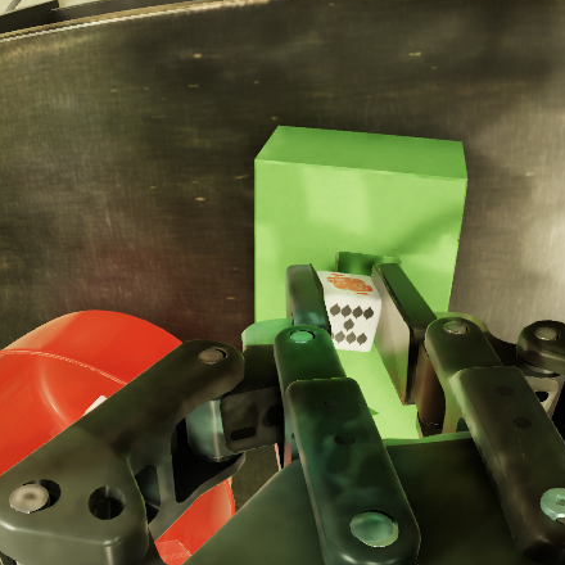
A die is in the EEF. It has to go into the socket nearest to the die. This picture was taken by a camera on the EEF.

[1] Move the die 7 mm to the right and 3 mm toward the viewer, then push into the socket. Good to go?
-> No. Swing the die's tail end 15.6° to the left and 9.6° away from the viewer, pivoting on its leading end. Roll it 7.9° anticlockwise, as seen from its tail end. Then make that move, and push it straight in.
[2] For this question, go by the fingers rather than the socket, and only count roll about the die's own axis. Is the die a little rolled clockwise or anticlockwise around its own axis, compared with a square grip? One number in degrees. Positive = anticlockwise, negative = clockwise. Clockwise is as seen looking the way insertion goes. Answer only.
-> -8.5
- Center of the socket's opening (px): (365, 282)
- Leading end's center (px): (338, 297)
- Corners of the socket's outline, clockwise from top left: (335, 250), (401, 257), (394, 313), (331, 305)
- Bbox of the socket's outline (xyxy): [331, 250, 401, 313]
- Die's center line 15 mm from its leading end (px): (347, 323)
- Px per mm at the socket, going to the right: 3.5
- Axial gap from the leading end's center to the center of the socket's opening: 5 mm
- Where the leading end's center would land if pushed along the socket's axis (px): (340, 287)
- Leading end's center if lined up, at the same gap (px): (363, 292)
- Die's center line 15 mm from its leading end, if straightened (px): (330, 328)
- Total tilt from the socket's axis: 18.3°
